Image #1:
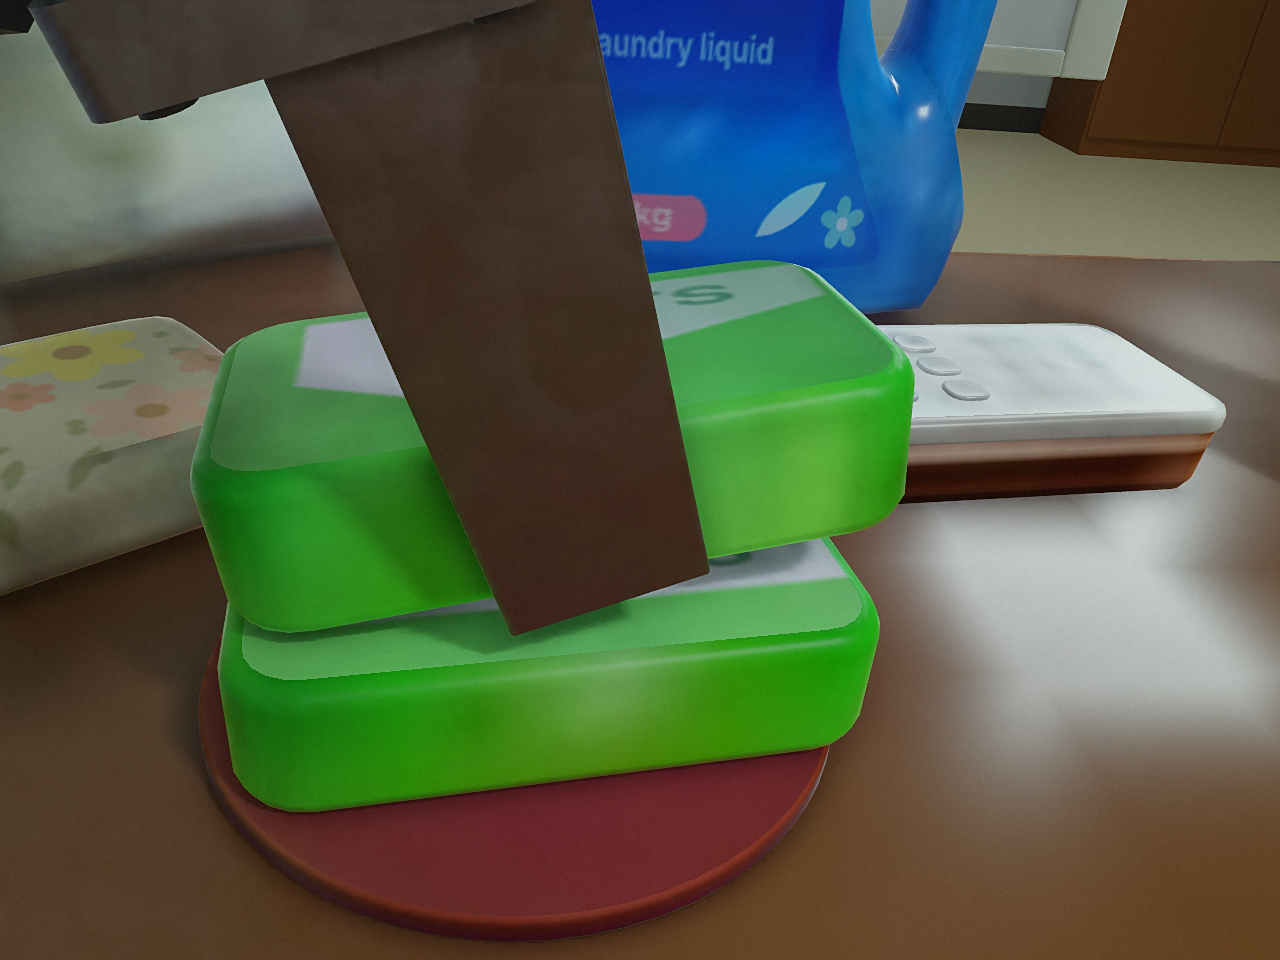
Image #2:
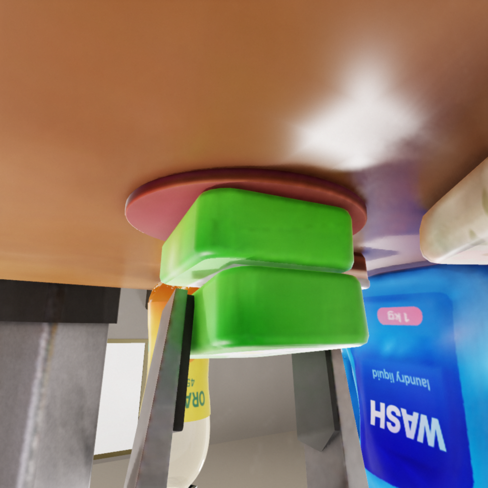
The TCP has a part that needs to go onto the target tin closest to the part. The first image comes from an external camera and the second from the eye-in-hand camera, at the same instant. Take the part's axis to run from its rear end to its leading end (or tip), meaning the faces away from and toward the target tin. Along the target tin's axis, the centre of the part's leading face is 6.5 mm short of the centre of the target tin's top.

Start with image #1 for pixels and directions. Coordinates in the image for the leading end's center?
(564, 487)
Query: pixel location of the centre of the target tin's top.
(551, 545)
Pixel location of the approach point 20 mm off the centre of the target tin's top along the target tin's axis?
(557, 418)
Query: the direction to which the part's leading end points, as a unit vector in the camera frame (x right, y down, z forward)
[0.05, 0.85, 0.52]
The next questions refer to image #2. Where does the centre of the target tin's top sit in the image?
(238, 279)
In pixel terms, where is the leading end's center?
(247, 297)
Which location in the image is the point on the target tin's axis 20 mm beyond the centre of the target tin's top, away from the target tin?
(237, 331)
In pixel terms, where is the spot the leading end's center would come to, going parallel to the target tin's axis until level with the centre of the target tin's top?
(247, 280)
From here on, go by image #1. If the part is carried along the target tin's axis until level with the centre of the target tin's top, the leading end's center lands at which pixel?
(562, 526)
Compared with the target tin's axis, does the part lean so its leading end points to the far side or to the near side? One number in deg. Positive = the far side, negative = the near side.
1
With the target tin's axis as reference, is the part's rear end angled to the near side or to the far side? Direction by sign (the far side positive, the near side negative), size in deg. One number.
-1
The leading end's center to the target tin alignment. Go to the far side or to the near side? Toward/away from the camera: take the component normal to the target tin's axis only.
near side
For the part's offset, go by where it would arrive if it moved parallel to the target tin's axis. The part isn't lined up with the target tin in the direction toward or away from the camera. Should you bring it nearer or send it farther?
Nearer
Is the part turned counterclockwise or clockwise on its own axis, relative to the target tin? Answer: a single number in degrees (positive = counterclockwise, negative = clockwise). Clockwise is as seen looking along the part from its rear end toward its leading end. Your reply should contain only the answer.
-1
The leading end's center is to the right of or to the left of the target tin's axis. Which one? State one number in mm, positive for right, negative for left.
1.4
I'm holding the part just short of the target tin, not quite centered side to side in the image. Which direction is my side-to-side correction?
Leftward.
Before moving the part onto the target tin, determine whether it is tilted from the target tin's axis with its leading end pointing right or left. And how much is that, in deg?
right, 8°
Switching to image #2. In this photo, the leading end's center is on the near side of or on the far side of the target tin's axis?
far side
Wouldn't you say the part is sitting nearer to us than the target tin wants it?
No
